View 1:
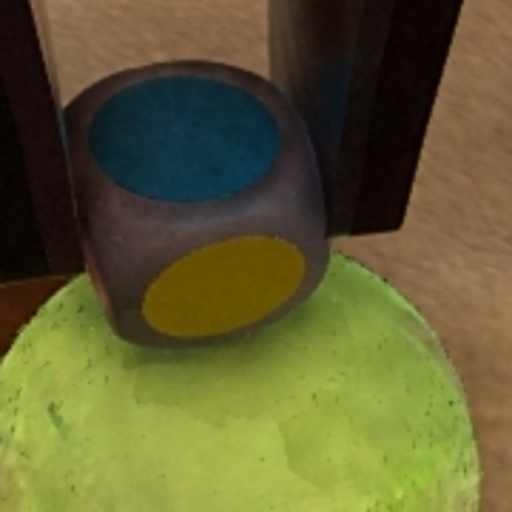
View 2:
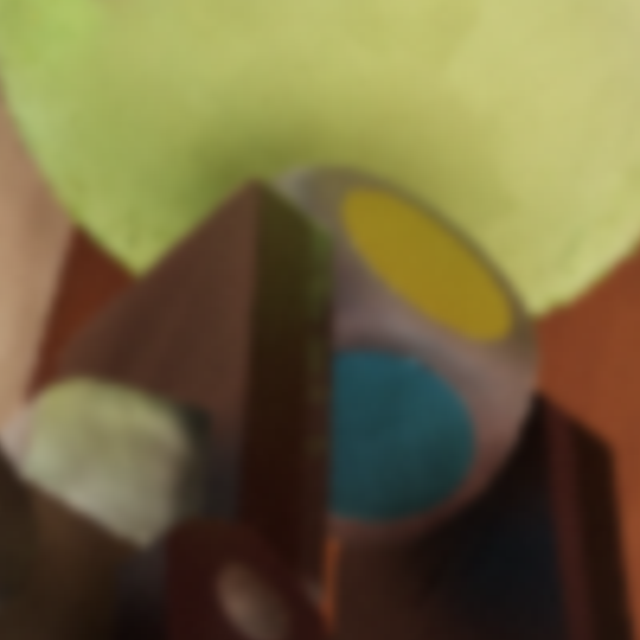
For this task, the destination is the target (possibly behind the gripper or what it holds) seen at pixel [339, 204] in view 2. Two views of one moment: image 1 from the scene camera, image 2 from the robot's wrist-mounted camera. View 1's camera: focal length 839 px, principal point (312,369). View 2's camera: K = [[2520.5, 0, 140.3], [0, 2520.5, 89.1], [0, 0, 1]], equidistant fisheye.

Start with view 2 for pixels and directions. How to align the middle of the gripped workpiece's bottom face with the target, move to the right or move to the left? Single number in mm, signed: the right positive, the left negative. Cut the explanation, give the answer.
-0.5
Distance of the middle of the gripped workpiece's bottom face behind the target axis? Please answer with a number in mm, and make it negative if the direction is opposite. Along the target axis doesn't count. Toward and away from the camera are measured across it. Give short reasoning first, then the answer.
View 2: leading end at (339,280), target at (339,204)
View 1: leading end at (193,270), target at (232,310)
Let g be the gap along the axis, d the offset away from view 2's camera, and s the offset to the right in view 2
s ≈ 0.5 mm
In view 2 it looks 5.6 mm out along the axis: 0.61 g + 0.79 d = 5.6
In view 1 it looks -3.9 mm across the axis (right is positive): -0.78 d - 0.63 s = -3.9
Solving: g = 3.2 mm, d = 4.6 mm
Final answer: +4.6
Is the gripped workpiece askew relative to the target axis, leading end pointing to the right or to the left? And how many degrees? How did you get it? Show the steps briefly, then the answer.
Leading end at (339,280)
10 mm back along its center line: (345,359)
If it were straight, that would be at (331,369)
The difference has a component of 13.0 px to the right
At about 14.17 px/mm, that's 13.0 / 14.17 = 0.9 mm
Its back end leans asin(0.9 / 10) = 5° that way, so its leading end points to the left
Final answer: 5° left
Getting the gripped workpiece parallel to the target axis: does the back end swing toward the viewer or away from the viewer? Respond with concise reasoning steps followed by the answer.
Leading end at (339,280)
10 mm back along its center line: (345,359)
If it were straight, that would be at (331,369)
The difference has a component of 10.4 px toward the viewer
At about 10.63 px/mm, that's 10.4 / 10.63 = 1.0 mm
Its back end leans asin(1.0 / 10) = 6° that way, so its leading end points away from the viewer
Final answer: away
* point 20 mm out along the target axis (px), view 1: (233,152)
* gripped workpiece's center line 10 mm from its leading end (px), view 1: (191,205)
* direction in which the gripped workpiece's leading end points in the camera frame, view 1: [-0.10, 0.49, 0.86]
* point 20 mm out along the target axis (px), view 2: (323,385)
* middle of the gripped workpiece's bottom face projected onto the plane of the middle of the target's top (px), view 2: (341,254)
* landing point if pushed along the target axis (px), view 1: (194,291)
